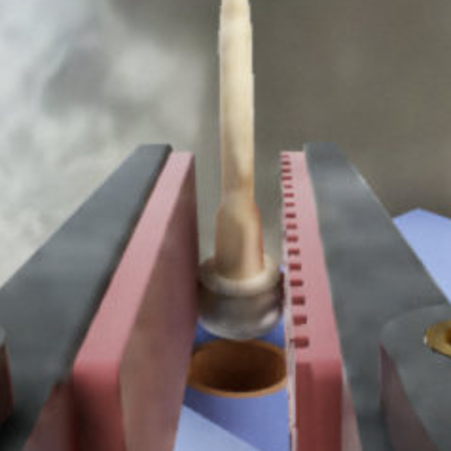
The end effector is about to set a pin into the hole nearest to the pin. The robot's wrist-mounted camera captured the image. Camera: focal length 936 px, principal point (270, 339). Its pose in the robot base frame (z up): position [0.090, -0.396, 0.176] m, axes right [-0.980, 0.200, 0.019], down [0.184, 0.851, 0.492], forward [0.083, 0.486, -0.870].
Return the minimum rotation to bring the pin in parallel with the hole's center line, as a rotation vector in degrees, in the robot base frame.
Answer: [11, -3, -2]
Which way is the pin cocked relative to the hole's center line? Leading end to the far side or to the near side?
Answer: far side
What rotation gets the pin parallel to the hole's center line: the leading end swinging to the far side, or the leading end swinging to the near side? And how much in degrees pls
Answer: 11° to the near side
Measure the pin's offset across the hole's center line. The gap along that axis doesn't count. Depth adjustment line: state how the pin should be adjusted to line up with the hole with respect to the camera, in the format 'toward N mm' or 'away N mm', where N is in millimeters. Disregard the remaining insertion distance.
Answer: toward 4.9 mm
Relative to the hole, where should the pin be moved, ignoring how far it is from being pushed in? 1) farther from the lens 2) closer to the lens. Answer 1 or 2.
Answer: 2
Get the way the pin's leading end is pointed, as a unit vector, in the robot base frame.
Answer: [0.20, 0.96, -0.19]
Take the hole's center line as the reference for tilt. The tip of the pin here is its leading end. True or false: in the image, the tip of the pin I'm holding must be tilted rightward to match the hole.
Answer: False
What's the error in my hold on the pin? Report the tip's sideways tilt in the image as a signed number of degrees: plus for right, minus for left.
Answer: 2°
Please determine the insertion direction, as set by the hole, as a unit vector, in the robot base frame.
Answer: [0.23, 0.97, 0.00]
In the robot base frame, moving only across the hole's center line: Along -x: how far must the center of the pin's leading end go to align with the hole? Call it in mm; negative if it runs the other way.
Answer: -0.2
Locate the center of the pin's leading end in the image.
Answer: (240, 324)
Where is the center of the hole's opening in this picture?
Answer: (238, 366)
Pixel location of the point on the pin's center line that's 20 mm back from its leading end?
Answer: (238, 202)
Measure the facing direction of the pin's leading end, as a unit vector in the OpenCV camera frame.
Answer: [-0.01, 0.76, 0.65]
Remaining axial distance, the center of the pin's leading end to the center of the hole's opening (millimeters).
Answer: 3.9 mm
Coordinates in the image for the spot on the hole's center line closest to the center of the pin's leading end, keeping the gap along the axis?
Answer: (238, 342)
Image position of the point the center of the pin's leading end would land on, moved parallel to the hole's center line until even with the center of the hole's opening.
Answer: (240, 348)
